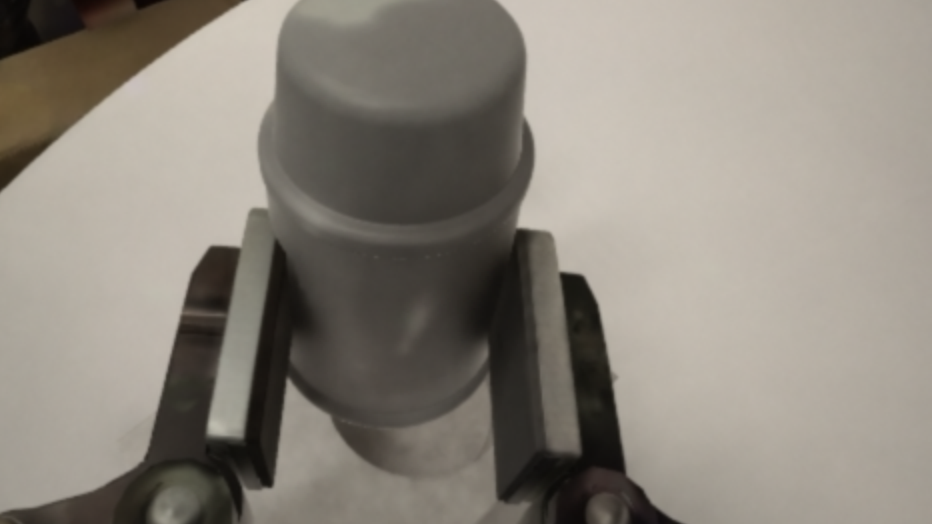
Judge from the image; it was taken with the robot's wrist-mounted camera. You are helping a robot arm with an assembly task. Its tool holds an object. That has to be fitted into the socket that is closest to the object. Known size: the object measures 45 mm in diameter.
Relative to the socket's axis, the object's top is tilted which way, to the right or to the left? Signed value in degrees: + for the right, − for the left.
1

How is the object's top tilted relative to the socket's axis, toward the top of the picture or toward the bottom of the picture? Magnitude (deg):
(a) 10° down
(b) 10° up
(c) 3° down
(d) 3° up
b

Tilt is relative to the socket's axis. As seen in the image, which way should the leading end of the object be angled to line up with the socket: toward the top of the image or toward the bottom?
top

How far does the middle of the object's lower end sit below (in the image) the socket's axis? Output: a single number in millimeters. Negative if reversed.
-1

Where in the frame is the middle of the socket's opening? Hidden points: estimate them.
(419, 375)

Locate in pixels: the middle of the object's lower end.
(386, 323)

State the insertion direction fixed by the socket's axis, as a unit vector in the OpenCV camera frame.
[-0.06, 0.43, 0.90]

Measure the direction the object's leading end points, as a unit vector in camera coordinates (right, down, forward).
[-0.07, 0.59, 0.81]

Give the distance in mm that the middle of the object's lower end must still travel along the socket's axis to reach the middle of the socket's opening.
Hard to tell from nearly end-on: about 32 to 49 mm. A side view would help.

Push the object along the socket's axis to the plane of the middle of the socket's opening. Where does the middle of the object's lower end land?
(383, 372)
